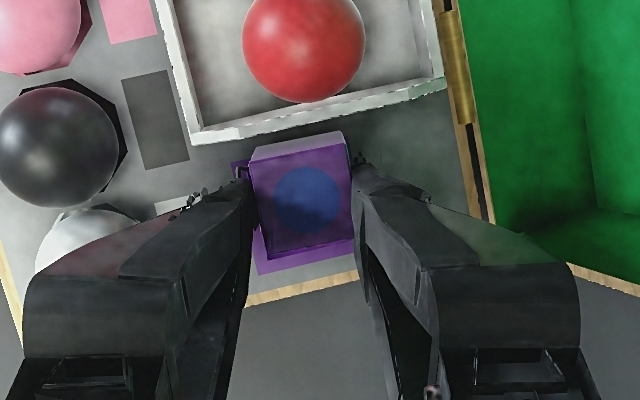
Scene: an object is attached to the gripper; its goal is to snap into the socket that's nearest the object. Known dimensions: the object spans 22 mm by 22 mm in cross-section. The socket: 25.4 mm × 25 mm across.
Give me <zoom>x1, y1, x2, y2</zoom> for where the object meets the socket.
<zoom>140, 20, 440, 320</zoom>
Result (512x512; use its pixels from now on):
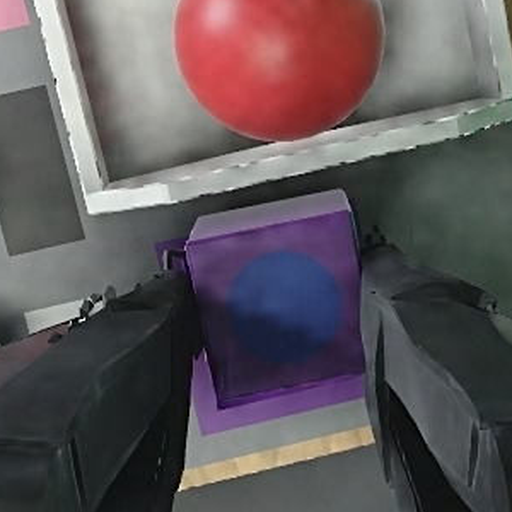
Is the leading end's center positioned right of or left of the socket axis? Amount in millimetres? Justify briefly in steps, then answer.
Leading end at (284, 274), socket at (276, 318)
Gap along the axis ≈ 11.7 mm
Pushed straight in, it lands at (278, 263)
Its miss has a component of 1.6 px right
Scale that way ≈ 6.33 px/mm
Offset = 1.6 / 6.33 = 0.3 mm
Answer: right, 0.3 mm
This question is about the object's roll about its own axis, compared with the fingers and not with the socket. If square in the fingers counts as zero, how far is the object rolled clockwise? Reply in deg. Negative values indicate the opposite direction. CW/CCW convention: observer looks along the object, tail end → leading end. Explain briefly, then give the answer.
Across its leading end, its midline runs from (211, 289) to (357, 260)
Square in the fingers, that would run from (209, 276) to (358, 272)
So it's rolled about 10° counterclockwise
Answer: -10
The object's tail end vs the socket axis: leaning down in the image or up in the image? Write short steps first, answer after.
Leading end at (284, 274)
20 mm back along its center line: (284, 304)
If it were straight, that would be at (296, 298)
The difference has a component of 5.8 px down in the image
At about 7.48 px/mm, that's 5.8 / 7.48 = 0.8 mm
Its tail end leans asin(0.8 / 20) = 2° that way, so its leading end points up in the image
Answer: down
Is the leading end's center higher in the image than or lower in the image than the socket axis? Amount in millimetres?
higher, 8.9 mm
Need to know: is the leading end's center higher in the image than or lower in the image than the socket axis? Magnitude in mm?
higher, 8.9 mm
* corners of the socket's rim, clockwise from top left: (180, 259), (339, 225), (369, 376), (214, 410)
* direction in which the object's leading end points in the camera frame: [-0.02, -0.22, 0.97]
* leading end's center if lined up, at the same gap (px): (282, 334)
